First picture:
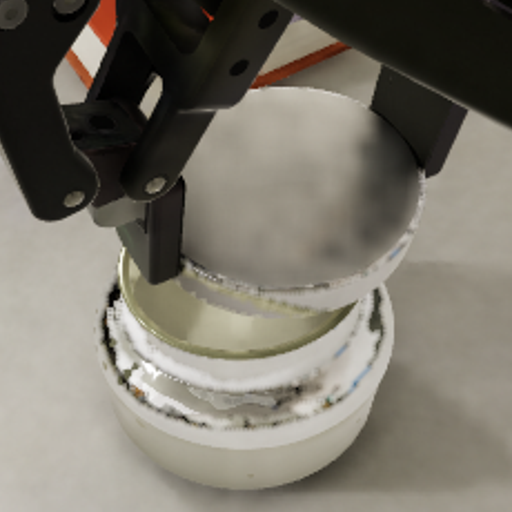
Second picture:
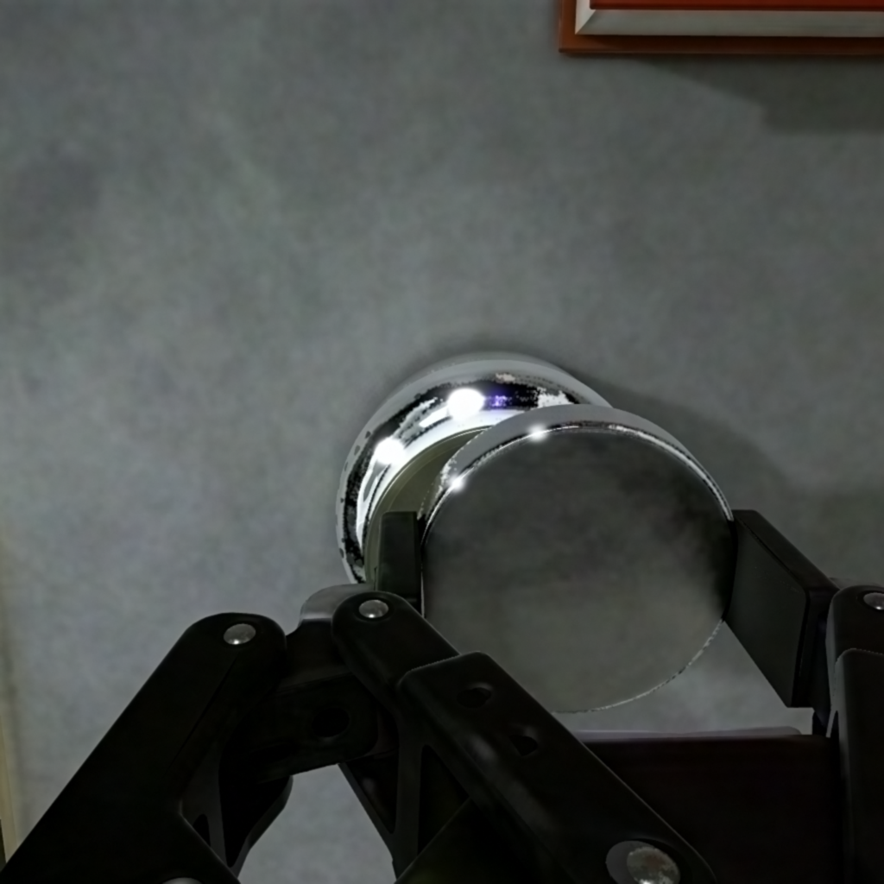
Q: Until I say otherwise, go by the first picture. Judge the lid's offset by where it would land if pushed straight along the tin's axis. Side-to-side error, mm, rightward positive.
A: 7.9 mm

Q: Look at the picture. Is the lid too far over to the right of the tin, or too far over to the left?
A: right

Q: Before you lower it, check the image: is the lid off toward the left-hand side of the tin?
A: No

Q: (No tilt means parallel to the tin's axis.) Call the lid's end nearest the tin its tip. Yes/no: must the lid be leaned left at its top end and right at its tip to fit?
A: yes

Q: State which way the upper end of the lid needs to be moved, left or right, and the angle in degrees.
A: Left, 4 degrees

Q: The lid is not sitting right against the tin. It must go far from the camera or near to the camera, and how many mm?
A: Near to the camera, by 10.7 mm.

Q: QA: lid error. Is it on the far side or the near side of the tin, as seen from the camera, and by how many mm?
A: Far side, 10.7 mm

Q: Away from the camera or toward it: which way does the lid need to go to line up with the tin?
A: toward

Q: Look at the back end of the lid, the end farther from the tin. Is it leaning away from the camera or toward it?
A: Toward it

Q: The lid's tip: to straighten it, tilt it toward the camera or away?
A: Toward, by 5°.

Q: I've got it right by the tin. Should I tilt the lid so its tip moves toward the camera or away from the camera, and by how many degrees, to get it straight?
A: Tip toward the camera, 5°
